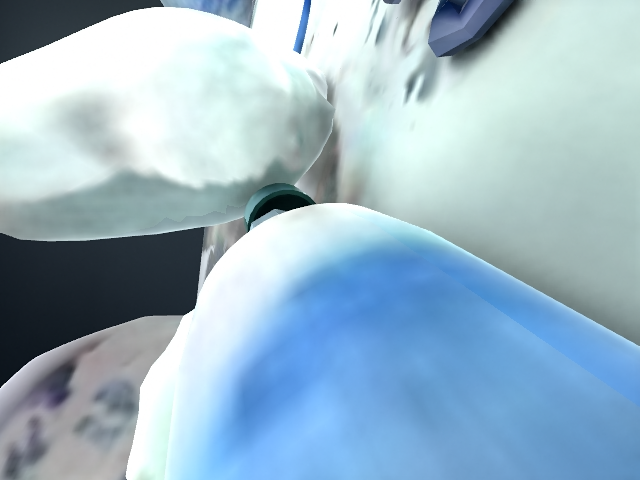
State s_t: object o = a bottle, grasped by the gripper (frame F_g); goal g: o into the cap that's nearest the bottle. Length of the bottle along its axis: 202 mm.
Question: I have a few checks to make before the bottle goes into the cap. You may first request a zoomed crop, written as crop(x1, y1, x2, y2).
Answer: crop(190, 140, 470, 420)
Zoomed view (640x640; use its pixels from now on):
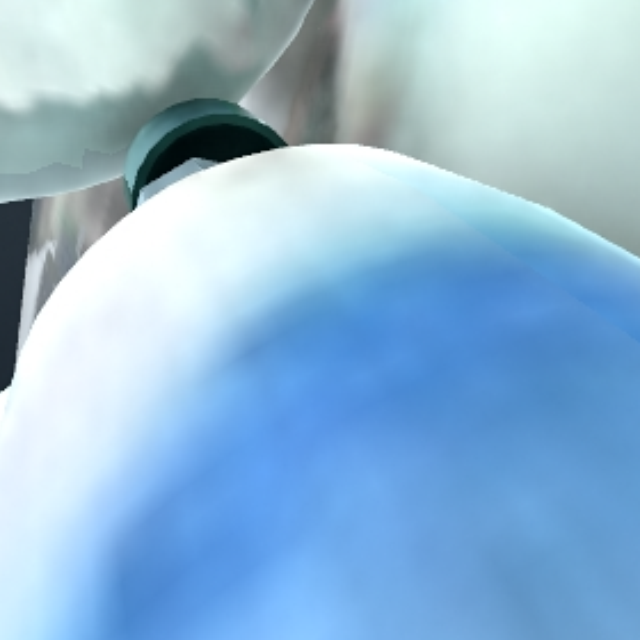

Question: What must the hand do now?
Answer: Shift the bottle 4 mm right and 4 mm up in the image. Then guide it straight in.
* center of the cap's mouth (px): [220, 199]
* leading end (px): [203, 228]
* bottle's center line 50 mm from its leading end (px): [291, 389]
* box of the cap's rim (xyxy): [141, 122, 292, 268]
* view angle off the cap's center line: 25.8°
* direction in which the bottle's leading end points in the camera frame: [-0.35, -0.40, 0.85]
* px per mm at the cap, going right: 5.0
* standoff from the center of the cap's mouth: 3 mm
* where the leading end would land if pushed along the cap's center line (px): [199, 222]
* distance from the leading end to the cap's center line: 6 mm
